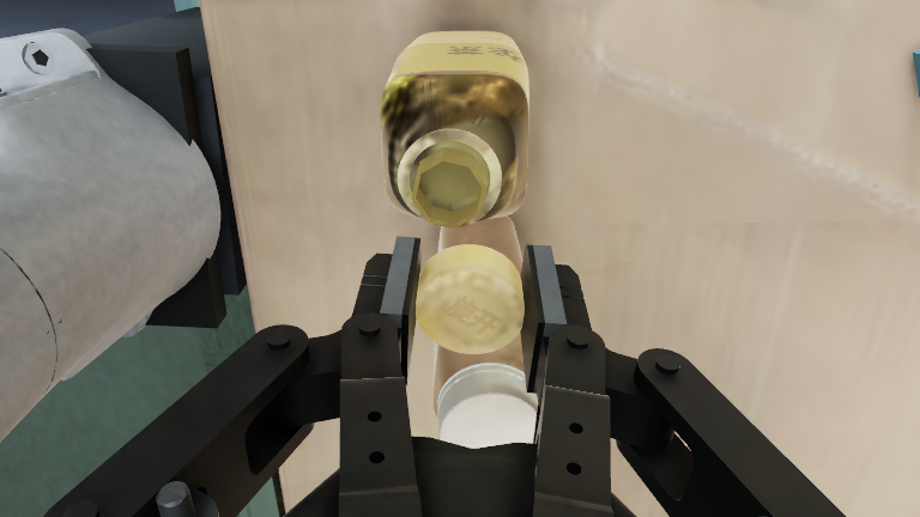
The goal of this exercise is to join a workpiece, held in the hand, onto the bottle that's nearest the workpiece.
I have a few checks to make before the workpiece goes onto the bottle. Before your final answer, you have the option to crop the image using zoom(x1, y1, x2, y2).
zoom(310, 140, 590, 420)
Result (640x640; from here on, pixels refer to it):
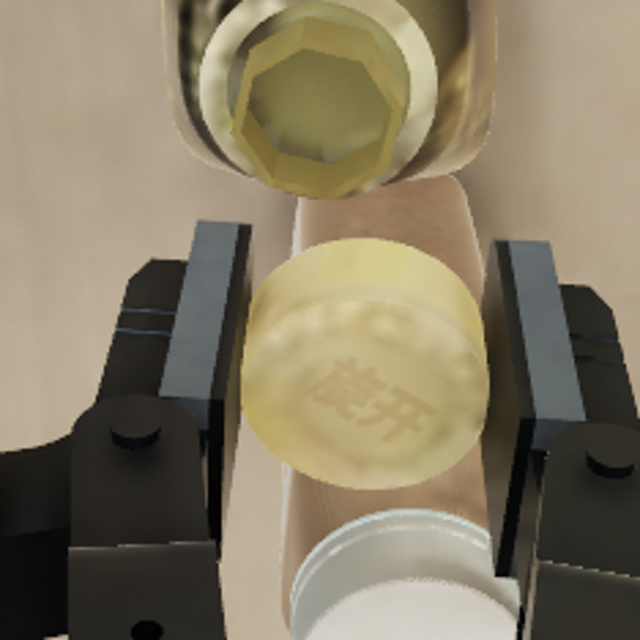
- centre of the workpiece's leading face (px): x=362, y=332
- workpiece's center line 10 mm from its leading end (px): x=360, y=382
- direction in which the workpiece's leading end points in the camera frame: [0.04, -0.56, 0.83]
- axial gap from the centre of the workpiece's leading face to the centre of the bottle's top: 36.0 mm
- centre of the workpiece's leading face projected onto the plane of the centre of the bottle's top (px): x=368, y=214
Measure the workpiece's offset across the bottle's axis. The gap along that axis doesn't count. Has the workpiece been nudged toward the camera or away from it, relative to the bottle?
Away from it
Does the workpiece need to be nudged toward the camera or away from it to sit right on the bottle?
Toward it
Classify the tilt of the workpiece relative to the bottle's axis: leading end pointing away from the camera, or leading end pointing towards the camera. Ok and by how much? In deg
towards, 8°
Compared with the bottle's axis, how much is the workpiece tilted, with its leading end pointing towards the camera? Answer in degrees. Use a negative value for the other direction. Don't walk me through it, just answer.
8
